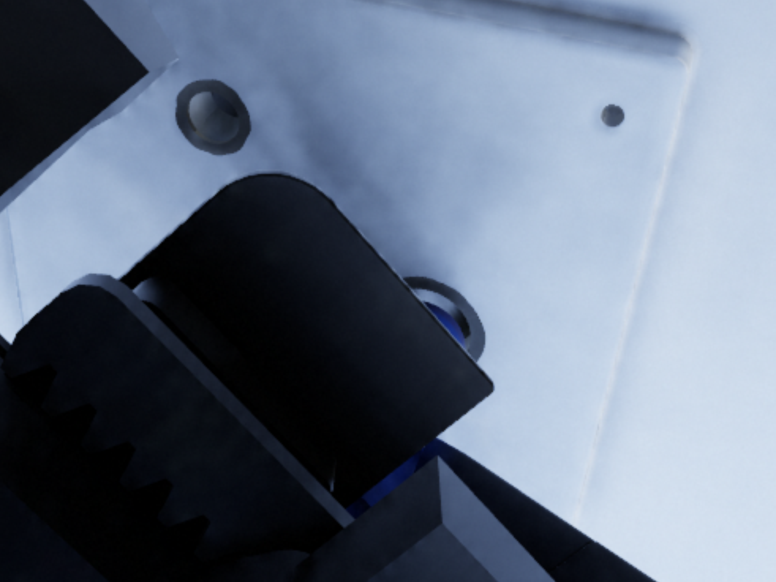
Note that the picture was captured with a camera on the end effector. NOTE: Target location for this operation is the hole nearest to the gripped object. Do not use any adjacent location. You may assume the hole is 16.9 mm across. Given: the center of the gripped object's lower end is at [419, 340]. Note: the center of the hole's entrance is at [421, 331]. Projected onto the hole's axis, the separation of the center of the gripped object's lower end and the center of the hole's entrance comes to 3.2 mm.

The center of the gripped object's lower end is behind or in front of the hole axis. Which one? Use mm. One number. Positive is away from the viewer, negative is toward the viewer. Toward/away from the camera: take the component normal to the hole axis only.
-0.5

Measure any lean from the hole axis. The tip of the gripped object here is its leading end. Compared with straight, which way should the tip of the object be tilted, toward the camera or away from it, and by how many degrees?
Toward the camera, 3.2°
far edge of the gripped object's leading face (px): [404, 375]
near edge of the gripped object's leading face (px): [435, 303]
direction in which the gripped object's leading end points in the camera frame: [0.25, -0.53, 0.81]
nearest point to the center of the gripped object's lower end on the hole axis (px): [417, 341]
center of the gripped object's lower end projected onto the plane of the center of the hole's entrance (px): [424, 329]
